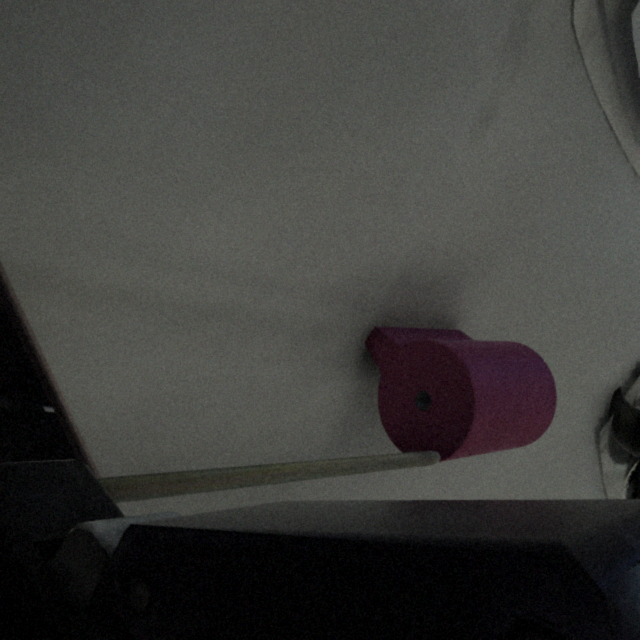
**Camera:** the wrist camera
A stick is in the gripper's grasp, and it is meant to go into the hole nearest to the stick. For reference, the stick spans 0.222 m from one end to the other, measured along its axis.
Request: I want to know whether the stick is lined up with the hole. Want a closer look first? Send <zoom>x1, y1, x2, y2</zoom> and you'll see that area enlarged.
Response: <zoom>300, 380, 510, 590</zoom>
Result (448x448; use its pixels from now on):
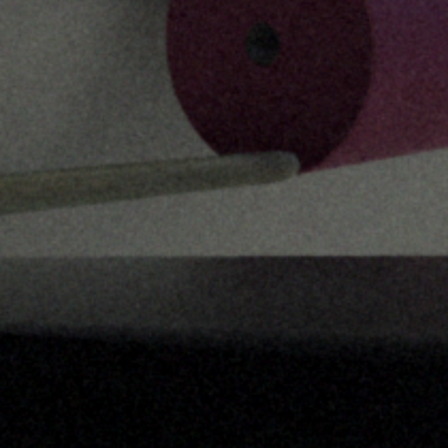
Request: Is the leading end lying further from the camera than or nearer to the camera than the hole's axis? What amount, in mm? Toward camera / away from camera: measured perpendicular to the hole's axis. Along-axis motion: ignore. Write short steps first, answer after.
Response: Leading end at (291, 165), hole at (262, 44)
Gap along the axis ≈ 0.8 mm
Pushed straight in, it lands at (294, 164)
Its miss has a component of 14.0 px nearer to the camera
Scale that way ≈ 5.19 px/mm
Offset = 14.0 / 5.19 = 2.7 mm
Answer: Nearer, 2.7 mm
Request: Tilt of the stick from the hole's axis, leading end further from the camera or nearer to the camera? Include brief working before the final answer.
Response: If it were straight, the stick would be seen about 37° from end-on
It's seen about 33° from end-on
Its back end leans 37 - 33 = 4° nearer to the camera, so its leading end points further from the camera
Answer: Further
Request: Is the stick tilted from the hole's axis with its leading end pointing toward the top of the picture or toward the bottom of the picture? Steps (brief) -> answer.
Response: Leading end at (291, 165)
50 mm back along its center line: (78, 186)
If it were straight, that would be at (56, 205)
The difference has a component of 16.9 px toward the top of the picture
At about 7.98 px/mm, that's 16.9 / 7.98 = 2.1 mm
Its back end leans asin(2.1 / 50) = 2° that way, so its leading end points toward the bottom of the picture
Answer: Down
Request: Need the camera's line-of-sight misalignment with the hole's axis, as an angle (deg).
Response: 38 deg
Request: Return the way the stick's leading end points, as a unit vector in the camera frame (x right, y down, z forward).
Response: [0.67, 0.09, 0.74]
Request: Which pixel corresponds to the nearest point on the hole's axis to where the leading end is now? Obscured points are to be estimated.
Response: (259, 44)
